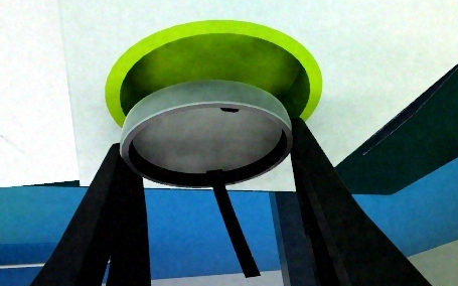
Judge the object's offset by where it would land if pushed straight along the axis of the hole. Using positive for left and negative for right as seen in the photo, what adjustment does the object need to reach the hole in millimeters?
-3 mm
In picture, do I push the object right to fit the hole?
Yes
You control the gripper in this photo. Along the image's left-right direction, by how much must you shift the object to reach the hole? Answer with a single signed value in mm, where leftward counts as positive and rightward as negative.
-3 mm
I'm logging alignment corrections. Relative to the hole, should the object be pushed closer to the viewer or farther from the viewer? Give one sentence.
It should be pushed closer to the viewer.
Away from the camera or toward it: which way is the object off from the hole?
away
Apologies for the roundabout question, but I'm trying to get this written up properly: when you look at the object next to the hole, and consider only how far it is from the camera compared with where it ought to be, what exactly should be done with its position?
Move it closer to the camera
